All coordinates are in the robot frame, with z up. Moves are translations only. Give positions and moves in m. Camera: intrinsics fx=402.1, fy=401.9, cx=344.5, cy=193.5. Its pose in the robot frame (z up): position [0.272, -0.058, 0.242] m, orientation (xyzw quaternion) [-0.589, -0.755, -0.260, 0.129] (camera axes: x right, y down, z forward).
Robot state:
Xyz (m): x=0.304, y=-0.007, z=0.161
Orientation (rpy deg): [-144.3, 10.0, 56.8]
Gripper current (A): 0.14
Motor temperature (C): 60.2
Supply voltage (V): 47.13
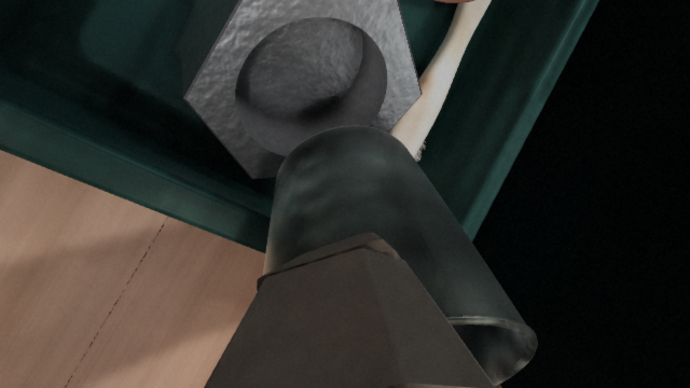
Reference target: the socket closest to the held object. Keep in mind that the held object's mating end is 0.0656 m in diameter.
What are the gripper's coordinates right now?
x=0.304, y=-0.007, z=0.161
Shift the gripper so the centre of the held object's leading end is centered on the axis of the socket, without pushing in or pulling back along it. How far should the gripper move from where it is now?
x=-0.012, y=-0.012, z=0.007
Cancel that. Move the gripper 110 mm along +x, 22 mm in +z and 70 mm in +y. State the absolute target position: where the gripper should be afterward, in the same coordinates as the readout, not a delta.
x=0.414, y=0.063, z=0.183
